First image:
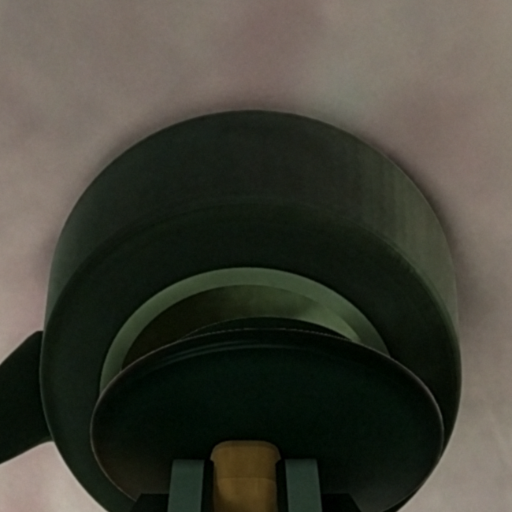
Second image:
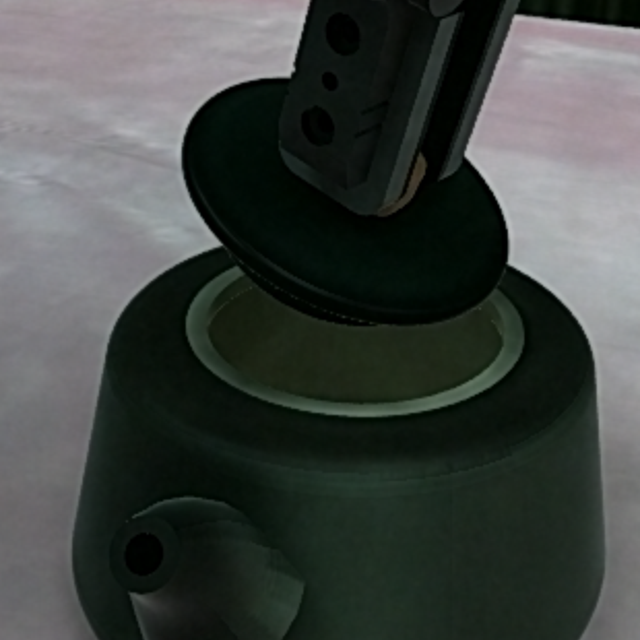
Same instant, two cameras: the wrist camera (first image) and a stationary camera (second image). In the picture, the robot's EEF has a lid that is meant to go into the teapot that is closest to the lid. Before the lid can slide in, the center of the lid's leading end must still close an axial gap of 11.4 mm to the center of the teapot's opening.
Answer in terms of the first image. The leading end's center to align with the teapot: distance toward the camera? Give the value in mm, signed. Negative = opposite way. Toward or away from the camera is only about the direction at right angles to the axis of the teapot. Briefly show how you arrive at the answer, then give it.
The first image: leading end at (264, 391), teapot at (247, 406)
The second image: leading end at (327, 239), teapot at (357, 319)
Let g be the gap along the axis, d the offset away from the first image's camera, and s the offset to the right in the first image
s ≈ 3.2 mm
In the first image it looks -2.8 mm out along the axis: 0.51 g + 0.86 d - 0.02 s = -2.8
In the second image it looks 14.0 mm out along the axis: 0.87 g - 0.29 d + 0.4 s = 14.0
Solving: g = 11.3 mm, d = -9.9 mm
Answer: -9.9
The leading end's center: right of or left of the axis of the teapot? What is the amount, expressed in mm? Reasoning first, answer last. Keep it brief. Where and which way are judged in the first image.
Leading end at (264, 391), teapot at (247, 406)
Gap along the axis ≈ 11.4 mm
Pushed straight in, it lands at (264, 362)
Its miss has a component of 16.4 px right
Scale that way ≈ 5.08 px/mm
Offset = 16.4 / 5.08 = 3.2 mm
Answer: Right, 3.2 mm
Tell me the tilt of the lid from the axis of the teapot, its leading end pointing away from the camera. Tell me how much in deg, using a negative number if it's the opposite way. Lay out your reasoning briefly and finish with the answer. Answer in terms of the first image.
Leading end at (264, 391)
20 mm back along its center line: (264, 487)
If it were straight, that would be at (265, 452)
The difference has a component of 40.6 px away from the camera
At about 5.06 px/mm, that's 40.6 / 5.06 = 8.0 mm
Its tail end leans asin(8.0 / 20) = 24° that way, so its leading end points toward the camera
Answer: -24
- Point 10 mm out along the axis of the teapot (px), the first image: (246, 433)
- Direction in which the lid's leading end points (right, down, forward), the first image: [0.04, -0.75, 0.66]
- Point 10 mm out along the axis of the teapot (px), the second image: (360, 269)
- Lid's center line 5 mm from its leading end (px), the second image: (337, 219)
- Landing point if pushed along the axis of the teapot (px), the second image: (325, 295)
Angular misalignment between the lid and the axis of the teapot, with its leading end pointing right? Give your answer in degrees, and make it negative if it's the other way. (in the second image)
-19
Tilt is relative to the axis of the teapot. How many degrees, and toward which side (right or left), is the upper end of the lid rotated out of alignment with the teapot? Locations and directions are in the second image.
19° to the right
